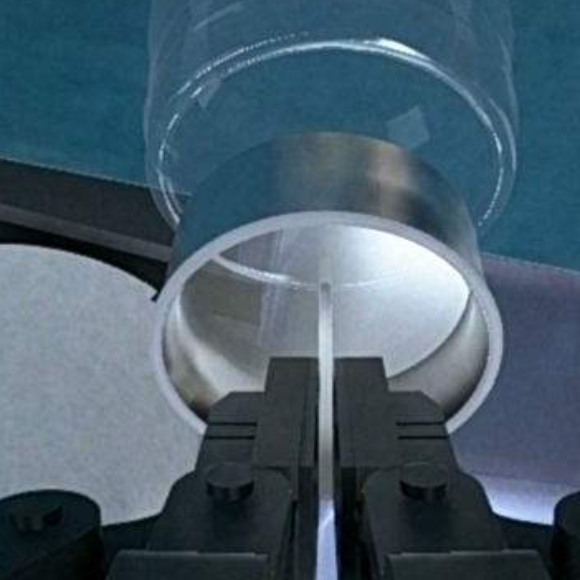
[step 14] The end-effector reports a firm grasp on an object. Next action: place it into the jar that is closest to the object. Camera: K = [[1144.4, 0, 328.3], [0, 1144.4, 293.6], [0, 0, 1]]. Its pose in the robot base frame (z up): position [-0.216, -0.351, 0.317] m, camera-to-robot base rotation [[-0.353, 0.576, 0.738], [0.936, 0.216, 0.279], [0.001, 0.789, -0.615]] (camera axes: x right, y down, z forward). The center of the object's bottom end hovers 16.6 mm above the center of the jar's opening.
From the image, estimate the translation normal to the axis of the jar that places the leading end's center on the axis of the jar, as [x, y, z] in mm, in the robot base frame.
[-0.8, 0.7, 0.0]
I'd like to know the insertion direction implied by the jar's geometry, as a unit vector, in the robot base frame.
[0.00, 0.00, -1.00]
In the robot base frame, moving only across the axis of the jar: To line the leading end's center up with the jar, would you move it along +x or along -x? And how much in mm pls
0.8 mm -x
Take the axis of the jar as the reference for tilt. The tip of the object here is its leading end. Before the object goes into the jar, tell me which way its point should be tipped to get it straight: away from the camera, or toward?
Toward
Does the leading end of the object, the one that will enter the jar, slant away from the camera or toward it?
away
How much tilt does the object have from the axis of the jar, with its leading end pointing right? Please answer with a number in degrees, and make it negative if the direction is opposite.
0
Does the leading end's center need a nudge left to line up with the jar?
no
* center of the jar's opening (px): (331, 180)
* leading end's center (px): (325, 259)
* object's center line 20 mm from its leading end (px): (325, 347)
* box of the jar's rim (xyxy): [168, 51, 494, 282]
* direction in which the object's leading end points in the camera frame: [0.00, -0.66, 0.75]
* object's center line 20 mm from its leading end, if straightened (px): (325, 364)
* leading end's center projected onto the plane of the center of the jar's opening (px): (325, 182)
